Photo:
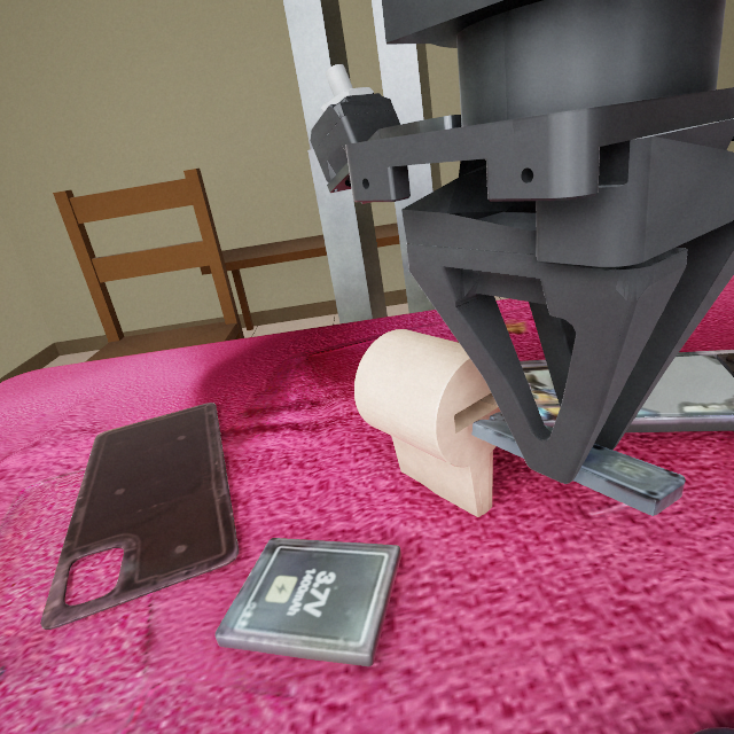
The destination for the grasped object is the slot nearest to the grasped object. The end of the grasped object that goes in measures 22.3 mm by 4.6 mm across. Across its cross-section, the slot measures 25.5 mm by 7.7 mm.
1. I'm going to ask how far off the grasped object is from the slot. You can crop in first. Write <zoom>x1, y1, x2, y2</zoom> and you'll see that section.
<zoom>400, 240, 730, 570</zoom>
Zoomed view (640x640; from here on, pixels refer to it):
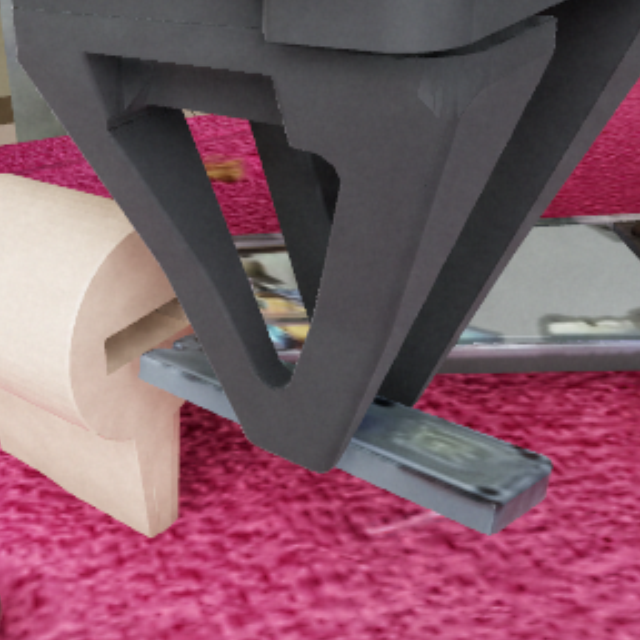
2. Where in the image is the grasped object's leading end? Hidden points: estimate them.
[167, 351]
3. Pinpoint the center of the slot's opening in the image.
[150, 330]
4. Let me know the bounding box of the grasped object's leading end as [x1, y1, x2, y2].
[134, 330, 198, 373]
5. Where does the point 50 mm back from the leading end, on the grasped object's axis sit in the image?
[422, 453]
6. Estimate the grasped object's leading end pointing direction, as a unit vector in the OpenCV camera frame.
[-0.62, -0.24, 0.75]
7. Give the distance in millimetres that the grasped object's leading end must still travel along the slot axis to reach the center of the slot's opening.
4.1 mm
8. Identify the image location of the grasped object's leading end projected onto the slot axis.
[167, 336]
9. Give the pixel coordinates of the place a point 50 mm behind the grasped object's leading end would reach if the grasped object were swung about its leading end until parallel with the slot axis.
[423, 448]
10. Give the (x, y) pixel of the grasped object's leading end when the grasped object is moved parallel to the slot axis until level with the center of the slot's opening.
[150, 344]
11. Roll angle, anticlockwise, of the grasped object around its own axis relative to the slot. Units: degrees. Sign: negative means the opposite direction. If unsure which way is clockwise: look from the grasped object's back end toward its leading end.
-13
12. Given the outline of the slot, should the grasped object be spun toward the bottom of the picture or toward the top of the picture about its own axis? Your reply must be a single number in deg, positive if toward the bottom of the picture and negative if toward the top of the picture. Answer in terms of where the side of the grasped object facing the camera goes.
13
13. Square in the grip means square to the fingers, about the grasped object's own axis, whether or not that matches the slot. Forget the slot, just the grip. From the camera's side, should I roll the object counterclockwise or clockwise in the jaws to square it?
counterclockwise
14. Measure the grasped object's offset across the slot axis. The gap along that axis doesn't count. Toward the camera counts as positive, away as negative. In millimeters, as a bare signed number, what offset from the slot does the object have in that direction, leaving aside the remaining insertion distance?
-1.5
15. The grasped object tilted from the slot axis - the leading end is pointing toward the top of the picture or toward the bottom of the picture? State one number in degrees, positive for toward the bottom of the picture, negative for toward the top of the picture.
-1
